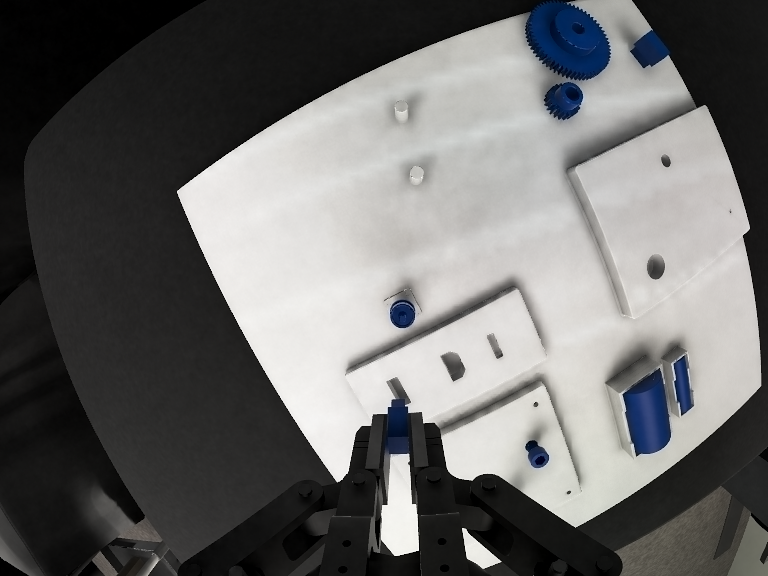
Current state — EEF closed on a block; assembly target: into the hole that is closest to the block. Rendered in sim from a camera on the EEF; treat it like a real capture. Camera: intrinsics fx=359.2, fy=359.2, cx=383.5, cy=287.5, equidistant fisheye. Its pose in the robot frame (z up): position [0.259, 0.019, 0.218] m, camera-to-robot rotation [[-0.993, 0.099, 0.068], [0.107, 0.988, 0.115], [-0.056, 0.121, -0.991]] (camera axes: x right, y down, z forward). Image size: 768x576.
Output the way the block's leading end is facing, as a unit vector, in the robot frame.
[0.00, -0.08, -1.00]
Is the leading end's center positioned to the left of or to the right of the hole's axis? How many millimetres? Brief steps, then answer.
Leading end at (398, 414), hole at (398, 392)
Gap along the axis ≈ 42.2 mm
Pushed straight in, it lands at (400, 383)
Its miss has a component of 0.9 px right
Scale that way ≈ 1.65 px/mm
Offset = 0.9 / 1.65 = 0.5 mm
=> 0.5 mm right
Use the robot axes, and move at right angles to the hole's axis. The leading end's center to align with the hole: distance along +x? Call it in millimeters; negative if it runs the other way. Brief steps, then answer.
Move right ≈ -0.6 mm, along [-0.99, 0.13, 0.00]
Move to the far side ≈ 6.0 mm, along [0.13, 0.99, 0.00]
x: -0.6 × -0.99 + 6.0 × 0.13 = 1.4 mm
=> 1.4
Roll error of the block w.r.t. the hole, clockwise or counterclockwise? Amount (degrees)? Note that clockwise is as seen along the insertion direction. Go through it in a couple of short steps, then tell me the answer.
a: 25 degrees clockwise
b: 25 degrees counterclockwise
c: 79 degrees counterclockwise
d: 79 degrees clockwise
Across its leading end, its midline runs from (392, 414) to (405, 414)
Matched to the hole, that would run from (393, 417) to (404, 412)
So it's rolled about 25° clockwise
=> a
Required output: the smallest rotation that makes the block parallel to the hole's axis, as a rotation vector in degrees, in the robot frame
[5, 0, 0]
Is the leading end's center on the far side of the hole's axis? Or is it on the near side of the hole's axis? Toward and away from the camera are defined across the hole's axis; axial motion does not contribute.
Near side
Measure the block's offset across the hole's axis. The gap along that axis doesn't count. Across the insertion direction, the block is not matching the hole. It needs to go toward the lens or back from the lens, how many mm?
Back from the lens, 6.0 mm.
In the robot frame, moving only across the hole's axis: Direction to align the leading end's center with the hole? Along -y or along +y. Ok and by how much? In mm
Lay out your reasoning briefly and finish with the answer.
Move right ≈ -0.6 mm, along [-0.99, 0.13, 0.00]
Move to the far side ≈ 6.0 mm, along [0.13, 0.99, 0.00]
y: -0.6 × 0.13 + 6.0 × 0.99 = 5.9 mm
=> 5.9 mm +y
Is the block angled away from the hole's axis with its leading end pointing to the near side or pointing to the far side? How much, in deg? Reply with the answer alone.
5 degrees to the near side
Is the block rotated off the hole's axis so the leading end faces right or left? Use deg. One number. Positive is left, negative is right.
1
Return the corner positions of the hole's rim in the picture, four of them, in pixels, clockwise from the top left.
(385, 381), (397, 376), (411, 402), (400, 407)
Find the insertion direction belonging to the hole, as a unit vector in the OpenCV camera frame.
[0.06, -0.12, 0.99]
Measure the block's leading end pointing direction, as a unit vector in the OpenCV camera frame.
[0.04, -0.20, 0.98]
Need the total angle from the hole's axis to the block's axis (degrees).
5
